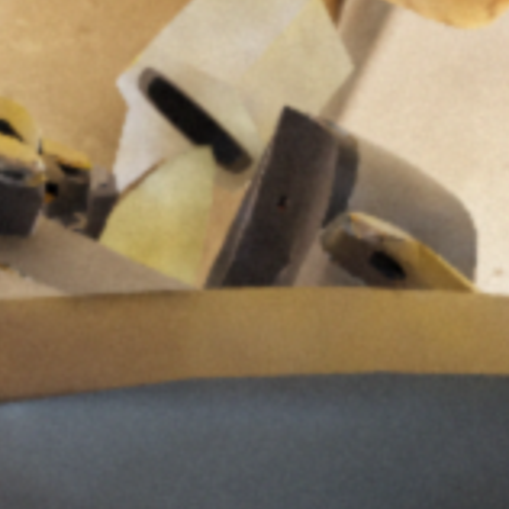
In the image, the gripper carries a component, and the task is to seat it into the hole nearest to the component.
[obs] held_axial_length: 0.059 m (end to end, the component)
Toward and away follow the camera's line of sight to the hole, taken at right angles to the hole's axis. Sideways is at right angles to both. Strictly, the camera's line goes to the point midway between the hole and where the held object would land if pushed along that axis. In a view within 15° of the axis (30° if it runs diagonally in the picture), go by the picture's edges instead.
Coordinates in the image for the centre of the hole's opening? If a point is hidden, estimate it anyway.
[192, 122]
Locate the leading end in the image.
[207, 145]
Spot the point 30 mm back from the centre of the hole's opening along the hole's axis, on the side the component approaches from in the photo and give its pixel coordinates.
[70, 260]
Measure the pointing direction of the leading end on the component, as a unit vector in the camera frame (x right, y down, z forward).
[0.46, -0.83, 0.32]
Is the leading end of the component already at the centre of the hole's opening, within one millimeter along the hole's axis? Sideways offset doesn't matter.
yes
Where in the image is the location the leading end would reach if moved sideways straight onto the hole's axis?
[191, 124]
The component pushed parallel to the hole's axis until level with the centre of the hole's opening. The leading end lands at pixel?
[208, 143]
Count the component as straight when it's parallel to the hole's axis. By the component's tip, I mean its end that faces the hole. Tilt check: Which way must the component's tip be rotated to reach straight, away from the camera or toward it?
The tip must be rotated 10° away from the camera.
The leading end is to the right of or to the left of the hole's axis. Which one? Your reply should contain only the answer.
right
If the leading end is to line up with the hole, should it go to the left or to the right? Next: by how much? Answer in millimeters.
4 mm left
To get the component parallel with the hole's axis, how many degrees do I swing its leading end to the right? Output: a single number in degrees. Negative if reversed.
11
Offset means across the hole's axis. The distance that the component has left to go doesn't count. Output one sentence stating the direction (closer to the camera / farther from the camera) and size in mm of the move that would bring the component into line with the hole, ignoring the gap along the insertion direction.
Move it 2 mm closer to the camera.
